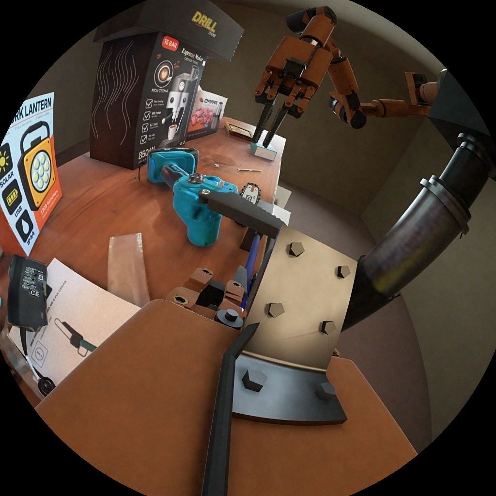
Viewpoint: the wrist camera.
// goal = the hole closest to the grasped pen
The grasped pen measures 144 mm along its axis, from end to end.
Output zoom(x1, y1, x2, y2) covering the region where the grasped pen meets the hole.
zoom(220, 190, 320, 290)
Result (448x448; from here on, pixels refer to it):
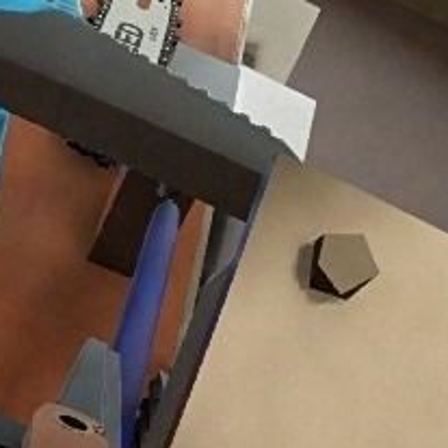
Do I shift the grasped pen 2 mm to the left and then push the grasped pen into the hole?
Not yet. Tilt the grasped pen's rear end 12° away from the viewer, pivoting on its leading end. Then make that move, and push it straight in.
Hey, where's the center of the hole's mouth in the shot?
(168, 185)
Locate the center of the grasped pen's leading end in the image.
(169, 200)
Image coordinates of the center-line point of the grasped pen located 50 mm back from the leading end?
(154, 281)
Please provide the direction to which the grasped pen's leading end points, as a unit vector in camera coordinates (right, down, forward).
[0.13, -0.50, 0.86]
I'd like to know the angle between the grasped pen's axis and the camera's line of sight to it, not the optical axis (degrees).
26°
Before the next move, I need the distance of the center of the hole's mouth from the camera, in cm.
27.3 cm
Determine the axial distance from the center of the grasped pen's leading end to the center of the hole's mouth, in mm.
8 mm
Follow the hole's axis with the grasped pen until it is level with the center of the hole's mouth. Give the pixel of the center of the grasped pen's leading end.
(173, 186)
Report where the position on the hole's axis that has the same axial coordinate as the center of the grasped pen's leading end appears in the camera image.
(164, 199)
